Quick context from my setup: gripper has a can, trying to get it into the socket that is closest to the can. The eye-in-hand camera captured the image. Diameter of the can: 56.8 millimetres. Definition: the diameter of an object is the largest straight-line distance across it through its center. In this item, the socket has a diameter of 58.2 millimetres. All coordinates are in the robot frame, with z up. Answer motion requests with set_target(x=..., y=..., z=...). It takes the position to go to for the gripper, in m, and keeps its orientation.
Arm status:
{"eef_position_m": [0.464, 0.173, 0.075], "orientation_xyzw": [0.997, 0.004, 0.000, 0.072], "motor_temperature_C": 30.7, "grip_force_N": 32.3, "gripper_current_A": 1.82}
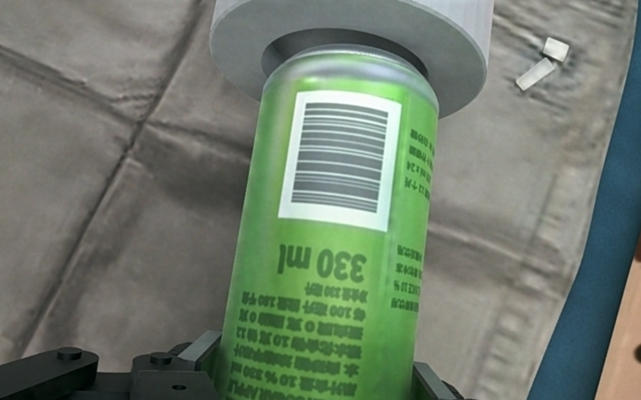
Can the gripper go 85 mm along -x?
set_target(x=0.379, y=0.173, z=0.075)
